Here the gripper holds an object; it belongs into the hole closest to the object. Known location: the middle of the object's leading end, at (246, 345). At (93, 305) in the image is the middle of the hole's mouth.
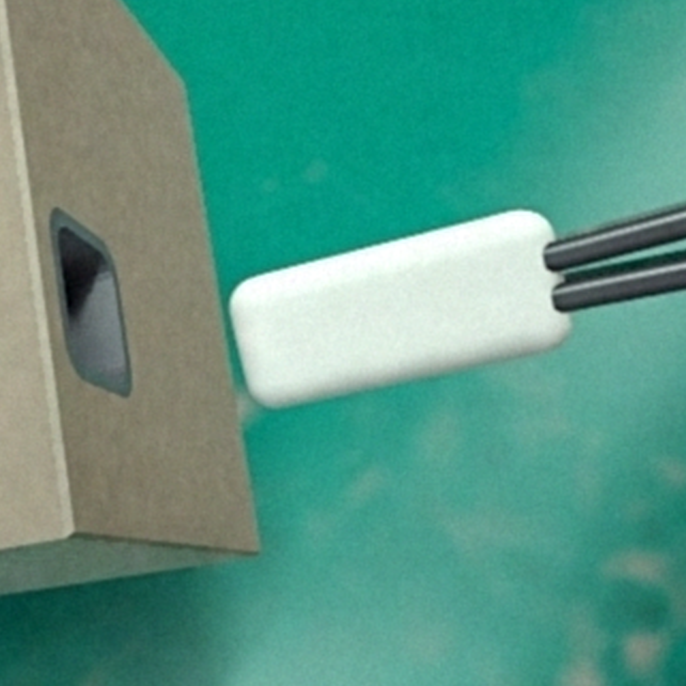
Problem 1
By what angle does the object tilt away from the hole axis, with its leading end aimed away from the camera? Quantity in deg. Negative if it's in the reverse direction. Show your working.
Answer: Leading end at (246, 345)
20 mm back along its center line: (577, 269)
If it were straight, that would be at (577, 268)
The difference has a component of 0.3 px away from the camera
At about 1.28 px/mm, that's 0.3 / 1.28 = 0.2 mm
Its tail end leans asin(0.2 / 20) = 1° that way, so its leading end points toward the camera
Answer: -1
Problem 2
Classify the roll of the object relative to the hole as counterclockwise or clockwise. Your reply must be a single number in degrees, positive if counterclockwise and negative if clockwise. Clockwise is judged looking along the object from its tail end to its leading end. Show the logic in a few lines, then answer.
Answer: Across its leading end, its midline runs from (232, 284) to (261, 405)
Matched to the hole, that would run from (236, 285) to (256, 405)
So it's rolled about 18° counterclockwise
Answer: +18
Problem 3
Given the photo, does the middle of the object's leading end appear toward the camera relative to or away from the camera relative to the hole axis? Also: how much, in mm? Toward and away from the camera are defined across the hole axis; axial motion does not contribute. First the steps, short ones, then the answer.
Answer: Leading end at (246, 345), hole at (93, 305)
Gap along the axis ≈ 11.2 mm
Pushed straight in, it lands at (92, 380)
Its miss has a component of 18.3 px toward the camera
Scale that way ≈ 4.69 px/mm
Offset = 18.3 / 4.69 = 3.9 mm
Answer: Toward, 3.9 mm
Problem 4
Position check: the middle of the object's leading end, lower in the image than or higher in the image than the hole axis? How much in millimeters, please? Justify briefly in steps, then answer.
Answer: Leading end at (246, 345), hole at (93, 305)
Gap along the axis ≈ 11.2 mm
Pushed straight in, it lands at (92, 380)
Its miss has a component of 72.5 px down in the image
Scale that way ≈ 13.86 px/mm
Offset = 72.5 / 13.86 = 5.2 mm
Answer: Lower, 5.2 mm
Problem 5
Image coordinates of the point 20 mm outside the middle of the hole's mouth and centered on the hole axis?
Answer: (370, 232)
